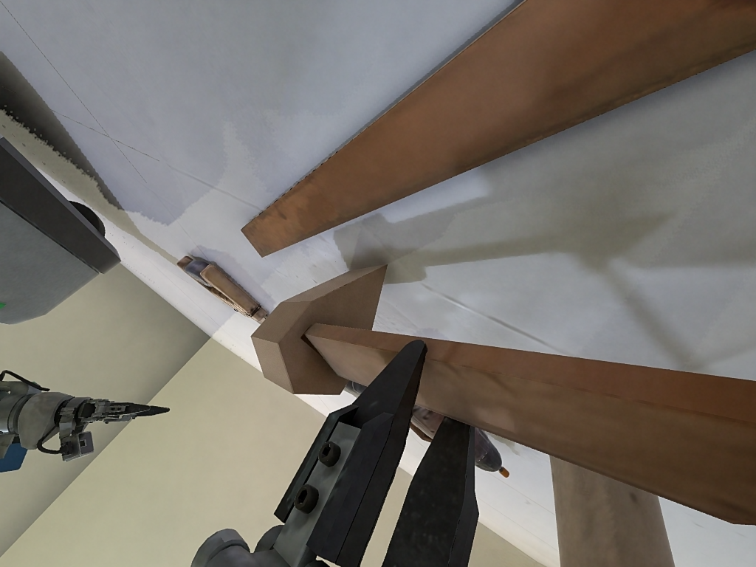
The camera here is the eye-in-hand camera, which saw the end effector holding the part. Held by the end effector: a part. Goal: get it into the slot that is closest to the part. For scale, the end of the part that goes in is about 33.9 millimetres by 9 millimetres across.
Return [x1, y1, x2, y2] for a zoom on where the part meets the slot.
[200, 180, 510, 490]
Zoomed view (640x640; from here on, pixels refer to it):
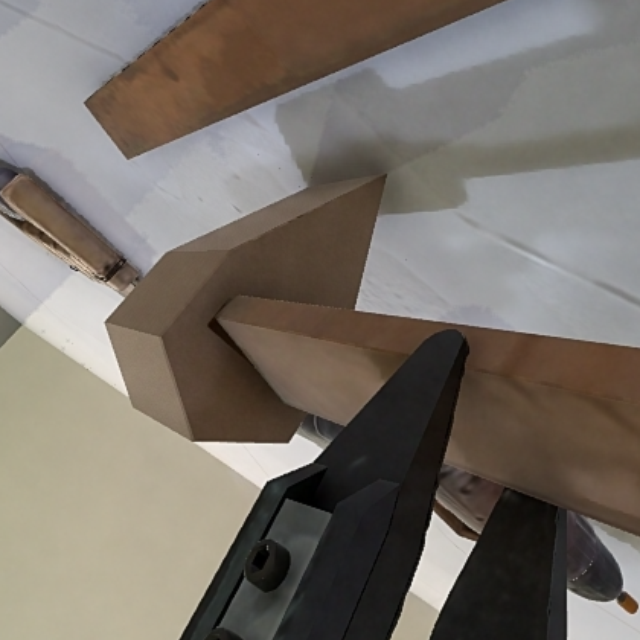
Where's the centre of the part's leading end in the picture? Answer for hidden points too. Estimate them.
(260, 349)
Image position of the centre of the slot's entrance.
(260, 349)
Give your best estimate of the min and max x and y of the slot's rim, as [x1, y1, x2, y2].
[206, 296, 309, 398]
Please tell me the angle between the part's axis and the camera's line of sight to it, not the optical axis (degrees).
30°
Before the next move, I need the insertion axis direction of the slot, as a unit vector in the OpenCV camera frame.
[-0.61, 0.06, 0.79]
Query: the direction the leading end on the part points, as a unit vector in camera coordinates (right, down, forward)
[-0.63, 0.04, 0.78]
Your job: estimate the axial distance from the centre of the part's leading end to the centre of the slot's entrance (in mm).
2.8 mm
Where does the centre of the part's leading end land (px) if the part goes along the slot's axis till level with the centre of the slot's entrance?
(255, 348)
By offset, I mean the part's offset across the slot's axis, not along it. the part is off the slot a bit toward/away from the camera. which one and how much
toward, 1.6 mm
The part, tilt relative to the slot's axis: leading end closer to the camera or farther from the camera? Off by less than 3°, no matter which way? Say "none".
none
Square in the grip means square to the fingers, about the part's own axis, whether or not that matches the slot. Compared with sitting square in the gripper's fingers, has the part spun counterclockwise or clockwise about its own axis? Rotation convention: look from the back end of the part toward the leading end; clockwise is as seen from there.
clockwise
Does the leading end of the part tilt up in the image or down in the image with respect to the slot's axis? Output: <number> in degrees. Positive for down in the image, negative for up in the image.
-1
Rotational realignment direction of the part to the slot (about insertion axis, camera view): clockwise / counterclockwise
counterclockwise
